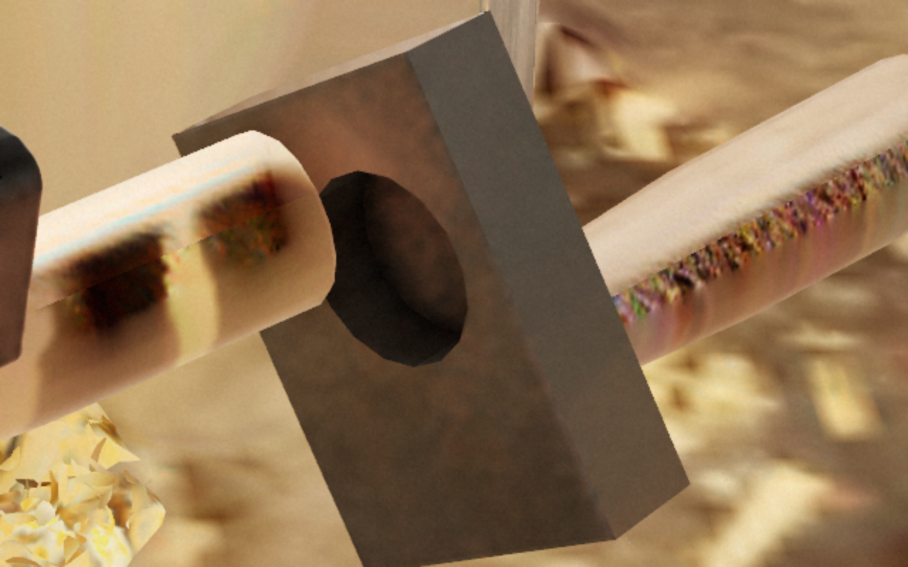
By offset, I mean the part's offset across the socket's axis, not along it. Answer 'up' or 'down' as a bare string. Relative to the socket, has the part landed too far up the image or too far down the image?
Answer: up
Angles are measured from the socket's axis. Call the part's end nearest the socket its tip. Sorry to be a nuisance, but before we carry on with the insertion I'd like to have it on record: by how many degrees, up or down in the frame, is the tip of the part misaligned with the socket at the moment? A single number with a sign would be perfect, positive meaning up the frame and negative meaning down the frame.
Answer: -5°
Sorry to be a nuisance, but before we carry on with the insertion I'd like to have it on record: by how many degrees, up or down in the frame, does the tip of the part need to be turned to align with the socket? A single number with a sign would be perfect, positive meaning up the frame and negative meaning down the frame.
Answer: +5°
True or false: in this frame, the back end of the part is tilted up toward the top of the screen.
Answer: True
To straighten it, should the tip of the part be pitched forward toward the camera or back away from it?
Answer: The tip should be pitched back away from the camera.
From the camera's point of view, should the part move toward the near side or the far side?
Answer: Toward the near side.
